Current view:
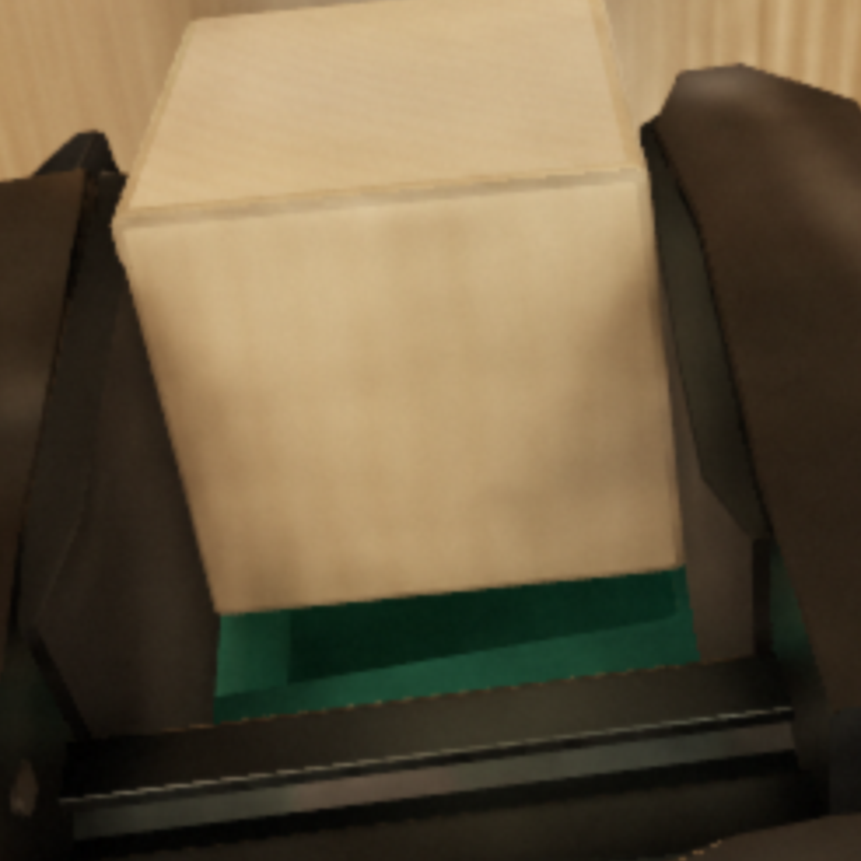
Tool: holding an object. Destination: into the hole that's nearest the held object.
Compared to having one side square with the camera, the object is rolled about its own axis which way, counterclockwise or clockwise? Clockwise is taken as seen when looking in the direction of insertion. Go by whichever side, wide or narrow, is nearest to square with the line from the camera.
Clockwise
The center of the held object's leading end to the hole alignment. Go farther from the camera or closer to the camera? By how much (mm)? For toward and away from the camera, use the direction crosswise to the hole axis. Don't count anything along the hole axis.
Farther, 1.7 mm
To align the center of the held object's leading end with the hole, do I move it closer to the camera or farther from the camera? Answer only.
Farther
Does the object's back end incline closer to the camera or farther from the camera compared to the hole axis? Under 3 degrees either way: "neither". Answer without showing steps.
Farther
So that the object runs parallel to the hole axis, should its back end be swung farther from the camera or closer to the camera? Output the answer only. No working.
Closer
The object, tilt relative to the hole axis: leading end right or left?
Left
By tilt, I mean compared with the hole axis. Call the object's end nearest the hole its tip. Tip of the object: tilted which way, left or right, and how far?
6° to the left
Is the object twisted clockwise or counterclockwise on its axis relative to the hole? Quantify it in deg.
Clockwise, 1 degree
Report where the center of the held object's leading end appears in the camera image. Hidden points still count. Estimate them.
(450, 458)
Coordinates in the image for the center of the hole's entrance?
(435, 493)
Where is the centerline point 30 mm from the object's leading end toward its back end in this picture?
(391, 75)
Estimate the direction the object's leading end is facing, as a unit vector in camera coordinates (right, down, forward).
[0.11, 0.91, 0.41]
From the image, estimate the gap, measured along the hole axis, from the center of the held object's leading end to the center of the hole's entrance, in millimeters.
4.3 mm
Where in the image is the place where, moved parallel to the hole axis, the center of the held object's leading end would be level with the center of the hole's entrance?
(462, 501)
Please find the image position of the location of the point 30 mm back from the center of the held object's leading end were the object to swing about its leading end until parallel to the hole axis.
(353, 105)
